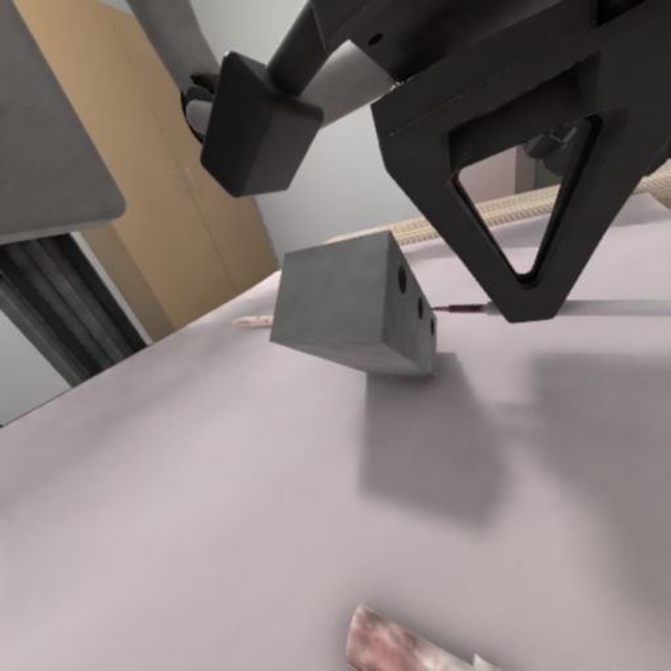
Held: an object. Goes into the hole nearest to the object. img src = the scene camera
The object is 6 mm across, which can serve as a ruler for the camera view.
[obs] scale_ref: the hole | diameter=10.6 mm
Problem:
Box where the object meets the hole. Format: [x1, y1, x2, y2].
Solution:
[390, 240, 530, 380]
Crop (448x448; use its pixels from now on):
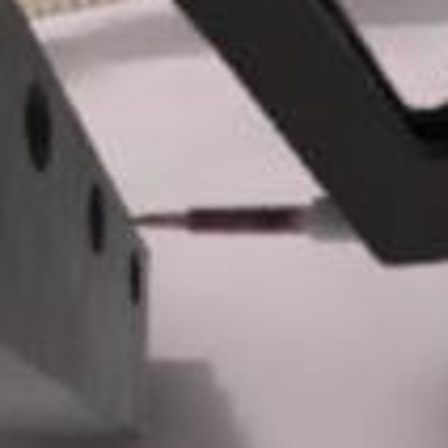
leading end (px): (127, 220)
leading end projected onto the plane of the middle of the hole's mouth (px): (100, 222)
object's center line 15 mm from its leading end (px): (245, 220)
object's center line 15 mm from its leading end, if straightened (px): (245, 213)
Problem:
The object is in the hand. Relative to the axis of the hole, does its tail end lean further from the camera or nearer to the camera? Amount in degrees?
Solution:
1° further
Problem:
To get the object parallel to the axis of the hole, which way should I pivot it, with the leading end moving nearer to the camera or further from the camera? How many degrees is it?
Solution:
1° further
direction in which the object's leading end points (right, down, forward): [-0.87, -0.05, 0.49]
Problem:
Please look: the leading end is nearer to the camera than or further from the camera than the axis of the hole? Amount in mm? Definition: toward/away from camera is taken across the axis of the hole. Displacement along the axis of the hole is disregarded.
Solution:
Unclear from this view: probably between 6.0 mm nearer and 7.0 mm further. I'd look again from closer, or from another side.
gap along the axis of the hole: 3.8 mm
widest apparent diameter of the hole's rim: 73 px
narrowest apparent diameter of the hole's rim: 16 px
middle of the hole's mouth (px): (97, 219)
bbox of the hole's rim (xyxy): [89, 182, 104, 255]
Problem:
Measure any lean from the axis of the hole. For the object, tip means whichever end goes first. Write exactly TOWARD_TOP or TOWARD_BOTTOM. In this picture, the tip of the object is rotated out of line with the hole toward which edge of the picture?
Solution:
TOWARD_TOP
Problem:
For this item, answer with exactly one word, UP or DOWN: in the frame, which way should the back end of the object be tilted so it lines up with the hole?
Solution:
UP
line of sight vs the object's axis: 81°
